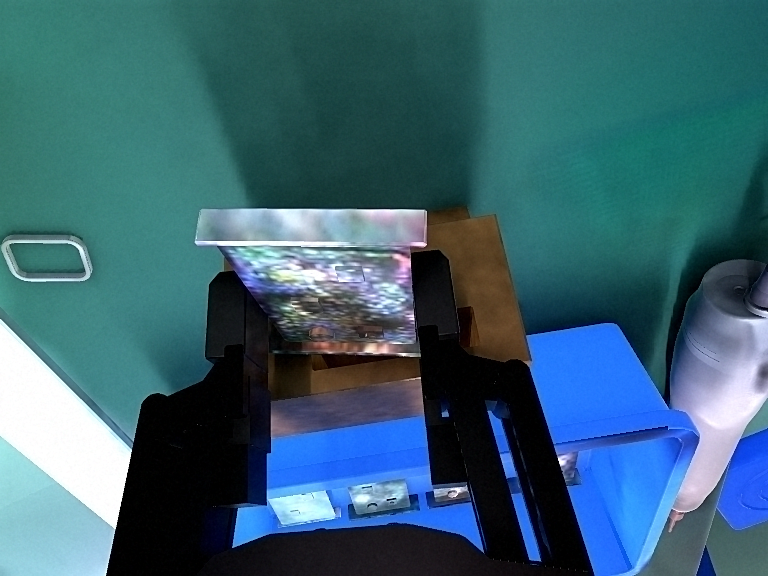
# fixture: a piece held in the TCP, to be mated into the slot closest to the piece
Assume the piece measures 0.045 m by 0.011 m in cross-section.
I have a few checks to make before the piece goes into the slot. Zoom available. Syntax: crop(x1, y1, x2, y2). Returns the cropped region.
crop(160, 80, 580, 500)
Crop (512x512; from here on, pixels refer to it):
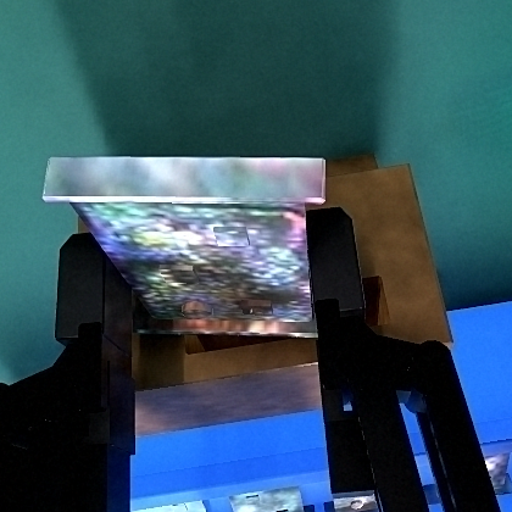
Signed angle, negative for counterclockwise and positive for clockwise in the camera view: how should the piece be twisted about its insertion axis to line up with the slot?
-10°
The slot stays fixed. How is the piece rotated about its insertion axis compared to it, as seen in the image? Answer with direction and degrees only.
clockwise 10 degrees
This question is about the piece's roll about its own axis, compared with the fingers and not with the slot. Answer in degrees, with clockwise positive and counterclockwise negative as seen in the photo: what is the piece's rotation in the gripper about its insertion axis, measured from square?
+7°
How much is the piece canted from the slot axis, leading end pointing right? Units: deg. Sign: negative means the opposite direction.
0
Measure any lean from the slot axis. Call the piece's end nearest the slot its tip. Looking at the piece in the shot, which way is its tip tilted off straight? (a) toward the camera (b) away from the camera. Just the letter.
b
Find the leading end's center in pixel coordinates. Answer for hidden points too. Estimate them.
(233, 311)
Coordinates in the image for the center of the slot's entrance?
(284, 314)
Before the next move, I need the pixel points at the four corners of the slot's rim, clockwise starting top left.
(182, 306), (381, 275), (391, 323), (186, 354)
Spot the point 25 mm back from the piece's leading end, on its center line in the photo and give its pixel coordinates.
(218, 271)
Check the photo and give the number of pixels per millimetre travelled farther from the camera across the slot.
4.2
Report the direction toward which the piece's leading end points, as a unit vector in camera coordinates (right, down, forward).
[0.07, 0.37, 0.93]
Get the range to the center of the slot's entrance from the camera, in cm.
17.1 cm
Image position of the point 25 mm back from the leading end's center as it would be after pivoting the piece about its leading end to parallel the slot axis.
(215, 263)
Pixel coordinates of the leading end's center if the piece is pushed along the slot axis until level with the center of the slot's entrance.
(236, 320)
